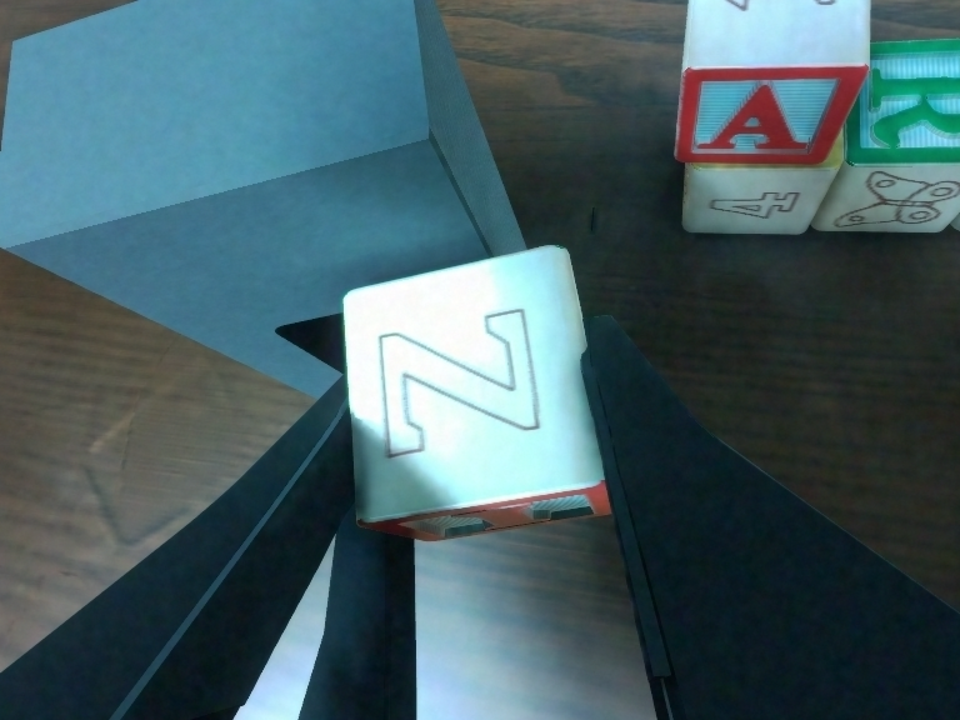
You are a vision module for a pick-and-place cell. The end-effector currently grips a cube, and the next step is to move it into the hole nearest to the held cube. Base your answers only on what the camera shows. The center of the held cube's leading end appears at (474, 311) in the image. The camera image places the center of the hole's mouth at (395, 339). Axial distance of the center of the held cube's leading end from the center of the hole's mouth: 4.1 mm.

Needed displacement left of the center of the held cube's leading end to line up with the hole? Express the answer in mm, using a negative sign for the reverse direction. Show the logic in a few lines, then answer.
Leading end at (474, 311), hole at (395, 339)
Gap along the axis ≈ 4.1 mm
Pushed straight in, it lands at (471, 286)
Its miss has a component of 80.7 px right
Scale that way ≈ 6.23 px/mm
Offset = 80.7 / 6.23 = 13.0 mm
Answer: 13.0
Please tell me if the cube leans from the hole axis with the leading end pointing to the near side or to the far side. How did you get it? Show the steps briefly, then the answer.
If it were straight, the cube would be seen about 68° from end-on
It's seen about 65° from end-on
Its rear end leans 68 - 65 = 3° to the near side, so its leading end points to the far side
Answer: far side
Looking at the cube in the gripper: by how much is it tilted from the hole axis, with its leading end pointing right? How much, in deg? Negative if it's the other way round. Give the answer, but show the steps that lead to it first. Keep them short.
Leading end at (474, 311)
20 mm back along its center line: (492, 444)
If it were straight, that would be at (493, 446)
The difference has a component of 0.5 px left
At about 7.31 px/mm, that's 0.5 / 7.31 = 0.1 mm
Its rear end leans asin(0.1 / 20) = 0° that way
Answer: 0
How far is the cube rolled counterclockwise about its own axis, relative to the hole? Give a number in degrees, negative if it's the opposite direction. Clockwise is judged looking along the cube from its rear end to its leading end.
-1
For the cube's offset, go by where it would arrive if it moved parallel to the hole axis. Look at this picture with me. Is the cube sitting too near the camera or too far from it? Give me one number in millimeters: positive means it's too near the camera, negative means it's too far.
+18.9 mm
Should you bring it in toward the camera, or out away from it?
Out away from it
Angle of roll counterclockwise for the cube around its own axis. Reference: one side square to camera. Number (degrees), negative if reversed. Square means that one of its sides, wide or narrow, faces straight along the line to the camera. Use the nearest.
10
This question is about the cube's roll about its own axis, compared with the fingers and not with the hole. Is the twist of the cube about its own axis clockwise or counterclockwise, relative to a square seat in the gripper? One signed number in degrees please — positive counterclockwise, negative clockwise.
0
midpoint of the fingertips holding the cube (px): (487, 375)
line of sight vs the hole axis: 70°
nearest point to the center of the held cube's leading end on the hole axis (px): (397, 361)
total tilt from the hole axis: 3°
